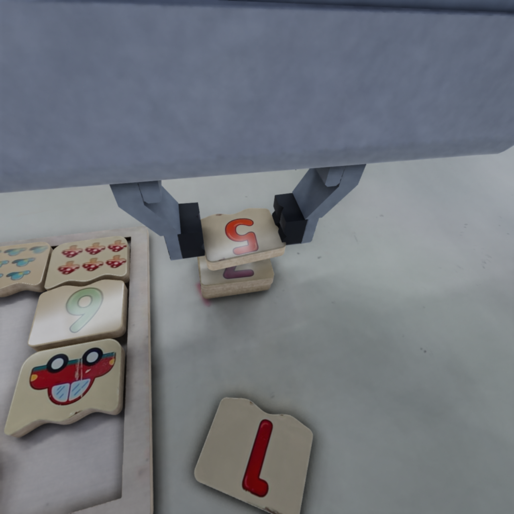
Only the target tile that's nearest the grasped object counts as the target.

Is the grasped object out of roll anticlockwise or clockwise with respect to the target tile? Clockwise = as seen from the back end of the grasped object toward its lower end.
Anticlockwise
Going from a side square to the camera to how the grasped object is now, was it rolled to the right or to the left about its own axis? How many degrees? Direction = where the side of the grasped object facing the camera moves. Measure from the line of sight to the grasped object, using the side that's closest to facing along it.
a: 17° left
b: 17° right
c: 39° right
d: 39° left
b
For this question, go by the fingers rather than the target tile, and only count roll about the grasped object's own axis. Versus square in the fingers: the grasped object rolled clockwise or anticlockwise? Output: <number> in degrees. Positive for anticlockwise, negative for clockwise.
6
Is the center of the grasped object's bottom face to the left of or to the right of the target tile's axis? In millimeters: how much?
Right, 2.4 mm
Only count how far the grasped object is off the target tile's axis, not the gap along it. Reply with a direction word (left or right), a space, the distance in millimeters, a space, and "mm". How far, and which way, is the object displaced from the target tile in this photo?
right 2.4 mm
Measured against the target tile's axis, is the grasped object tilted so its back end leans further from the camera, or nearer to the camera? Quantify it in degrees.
Nearer, 1°
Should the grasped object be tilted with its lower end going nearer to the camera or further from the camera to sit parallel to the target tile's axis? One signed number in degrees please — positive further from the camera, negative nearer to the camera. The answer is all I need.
-1
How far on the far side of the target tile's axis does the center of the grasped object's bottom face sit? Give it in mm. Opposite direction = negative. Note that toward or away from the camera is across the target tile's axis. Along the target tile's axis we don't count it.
0.5
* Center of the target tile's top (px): x=234, y=259
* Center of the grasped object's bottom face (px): x=239, y=240
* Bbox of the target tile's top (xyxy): [197, 237, 273, 286]
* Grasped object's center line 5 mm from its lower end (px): x=240, y=232
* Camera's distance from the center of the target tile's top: 14.4 cm
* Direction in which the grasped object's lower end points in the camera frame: [-0.06, 0.63, 0.78]
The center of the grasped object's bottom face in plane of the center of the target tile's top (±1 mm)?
No
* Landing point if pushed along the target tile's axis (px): x=239, y=258
